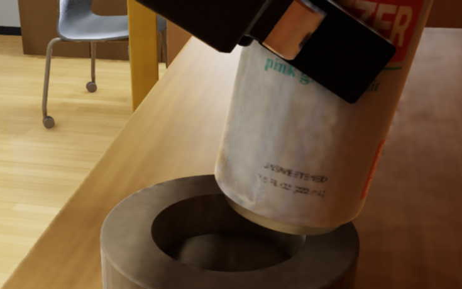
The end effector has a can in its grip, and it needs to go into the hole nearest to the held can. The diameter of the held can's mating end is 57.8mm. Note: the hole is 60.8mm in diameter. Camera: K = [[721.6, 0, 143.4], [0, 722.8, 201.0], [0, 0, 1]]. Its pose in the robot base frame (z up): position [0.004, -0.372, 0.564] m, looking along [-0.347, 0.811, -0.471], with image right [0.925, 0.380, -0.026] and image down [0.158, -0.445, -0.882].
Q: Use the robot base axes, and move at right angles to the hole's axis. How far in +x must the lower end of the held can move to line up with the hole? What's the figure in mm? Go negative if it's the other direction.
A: -19
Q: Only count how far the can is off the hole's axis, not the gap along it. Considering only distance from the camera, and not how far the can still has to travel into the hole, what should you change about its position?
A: Move it closer to the camera
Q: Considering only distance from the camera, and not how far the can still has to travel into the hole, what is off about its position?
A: It is too far from the camera
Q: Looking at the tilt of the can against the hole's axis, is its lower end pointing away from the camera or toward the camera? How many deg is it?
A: toward, 2 deg
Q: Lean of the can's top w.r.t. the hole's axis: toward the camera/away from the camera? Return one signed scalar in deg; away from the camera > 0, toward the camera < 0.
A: 2
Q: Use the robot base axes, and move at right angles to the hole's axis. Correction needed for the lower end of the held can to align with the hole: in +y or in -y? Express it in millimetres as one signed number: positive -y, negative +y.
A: 9
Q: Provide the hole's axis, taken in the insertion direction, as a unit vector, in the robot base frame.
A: [0.00, 0.00, -1.00]
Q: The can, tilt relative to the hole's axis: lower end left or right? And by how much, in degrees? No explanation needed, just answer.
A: left, 10 deg
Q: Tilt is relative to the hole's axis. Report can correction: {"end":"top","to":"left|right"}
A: {"end":"top","to":"left"}
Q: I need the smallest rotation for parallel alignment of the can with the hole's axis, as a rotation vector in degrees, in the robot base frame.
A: [4, -10, 0]
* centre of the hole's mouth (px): (227, 229)
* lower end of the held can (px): (282, 205)
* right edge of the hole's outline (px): (305, 233)
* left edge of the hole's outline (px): (151, 224)
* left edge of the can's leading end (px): (223, 192)
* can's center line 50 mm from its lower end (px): (316, 83)
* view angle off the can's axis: 65 deg
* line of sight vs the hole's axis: 60 deg
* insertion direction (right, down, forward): [0.03, 0.88, 0.47]
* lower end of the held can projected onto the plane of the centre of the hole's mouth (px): (280, 227)
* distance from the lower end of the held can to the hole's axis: 21 mm
